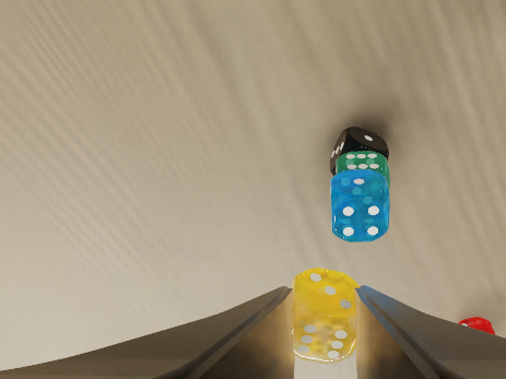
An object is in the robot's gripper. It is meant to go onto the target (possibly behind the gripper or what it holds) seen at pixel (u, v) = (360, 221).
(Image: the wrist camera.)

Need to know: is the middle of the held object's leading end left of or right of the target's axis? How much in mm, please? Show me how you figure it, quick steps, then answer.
Leading end at x=322, y=290, target at x=360, y=221
Gap along the axis ≈ 17.9 mm
Pushed straight on, it lands at x=321, y=240
Its miss has a component of 40.8 px left
Scale that way ≈ 4.11 px/mm
Offset = 40.8 / 4.11 = 9.9 mm
Answer: Left, 9.9 mm

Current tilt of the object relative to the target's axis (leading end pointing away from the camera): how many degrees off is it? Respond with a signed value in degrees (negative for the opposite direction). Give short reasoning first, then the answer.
If it were straight, the object would be seen about 43° from end-on
It's seen about 44° from end-on
Its rear end leans 44 - 43 = 1° away from the camera, so its leading end points towards the camera
Answer: -1

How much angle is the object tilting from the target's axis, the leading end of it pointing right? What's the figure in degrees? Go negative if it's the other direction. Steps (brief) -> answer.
Leading end at x=322, y=290
10 mm back along its center line: x=322, y=326
If it were straight, that would be at x=322, y=325
The difference has a component of 0.7 px left
At about 5.02 px/mm, that's 0.7 / 5.02 = 0.1 mm
Its rear end leans asin(0.1 / 10) = 1° that way, so its leading end points right
Answer: 1

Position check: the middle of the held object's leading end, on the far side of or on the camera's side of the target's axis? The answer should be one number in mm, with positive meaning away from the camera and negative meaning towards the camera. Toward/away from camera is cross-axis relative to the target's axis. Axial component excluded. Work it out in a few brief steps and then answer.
Leading end at x=322, y=290, target at x=360, y=221
Gap along the axis ≈ 17.9 mm
Pushed straight on, it lands at x=321, y=240
Its miss has a component of 16.4 px away from the camera
Scale that way ≈ 3.3 px/mm
Offset = 16.4 / 3.3 = 5.0 mm
Answer: 5.0
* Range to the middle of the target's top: 11.7 cm
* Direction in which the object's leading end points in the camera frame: [0.05, -0.54, 0.84]
